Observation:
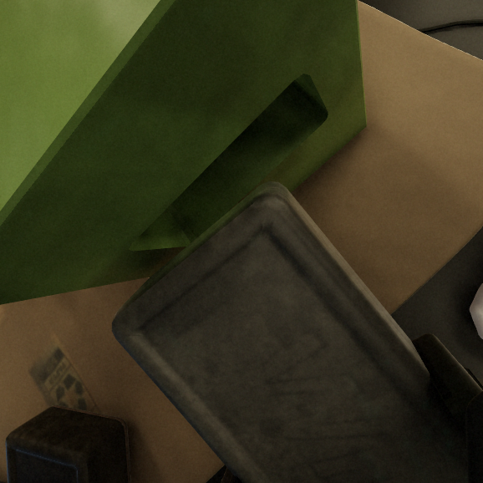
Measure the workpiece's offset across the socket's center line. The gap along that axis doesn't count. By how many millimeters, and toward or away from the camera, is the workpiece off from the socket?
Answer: 2.7 mm away from the camera.
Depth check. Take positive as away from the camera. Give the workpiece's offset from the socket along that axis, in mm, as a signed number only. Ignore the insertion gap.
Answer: +2.7
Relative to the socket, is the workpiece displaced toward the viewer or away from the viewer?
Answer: Away from the viewer
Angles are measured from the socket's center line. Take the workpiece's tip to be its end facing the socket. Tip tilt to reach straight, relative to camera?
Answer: 22° away from the camera.
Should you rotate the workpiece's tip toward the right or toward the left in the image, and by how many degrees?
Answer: Toward the right, 3°
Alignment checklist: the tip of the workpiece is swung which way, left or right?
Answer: left
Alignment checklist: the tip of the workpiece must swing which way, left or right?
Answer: right
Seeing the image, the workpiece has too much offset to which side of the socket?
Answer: The left
